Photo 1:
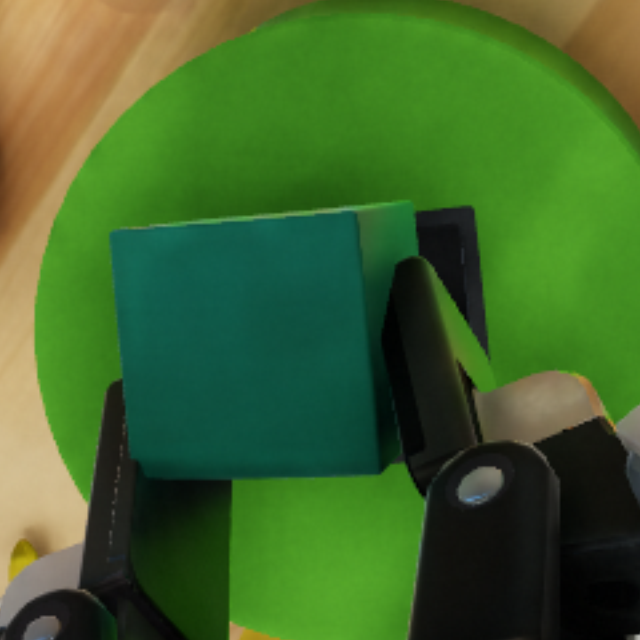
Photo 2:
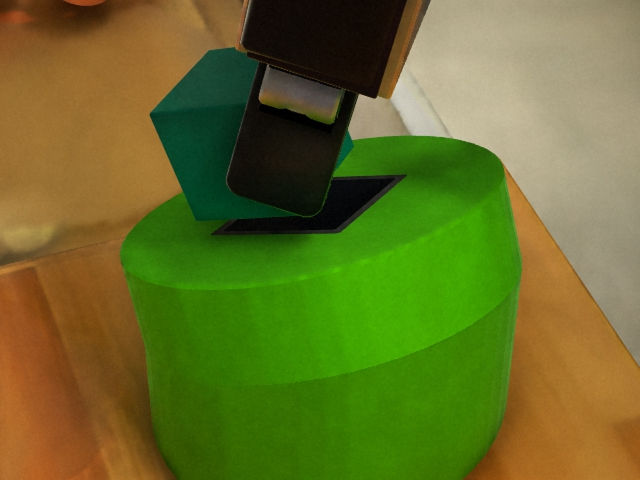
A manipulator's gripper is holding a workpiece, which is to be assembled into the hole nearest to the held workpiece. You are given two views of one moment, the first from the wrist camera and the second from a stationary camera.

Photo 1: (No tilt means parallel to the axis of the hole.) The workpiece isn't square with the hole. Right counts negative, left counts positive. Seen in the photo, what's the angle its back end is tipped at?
11°
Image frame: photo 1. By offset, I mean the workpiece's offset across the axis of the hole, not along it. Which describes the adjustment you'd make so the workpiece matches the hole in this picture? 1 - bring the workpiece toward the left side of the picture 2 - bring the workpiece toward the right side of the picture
2
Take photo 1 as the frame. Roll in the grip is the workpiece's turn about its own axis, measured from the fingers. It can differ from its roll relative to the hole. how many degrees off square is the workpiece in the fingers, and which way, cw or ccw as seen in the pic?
18° cw
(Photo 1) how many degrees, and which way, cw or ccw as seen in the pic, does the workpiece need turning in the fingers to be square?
18° ccw
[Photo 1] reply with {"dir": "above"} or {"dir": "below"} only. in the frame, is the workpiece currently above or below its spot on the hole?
{"dir": "above"}
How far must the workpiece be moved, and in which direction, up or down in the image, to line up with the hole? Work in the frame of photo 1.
4.3 mm down
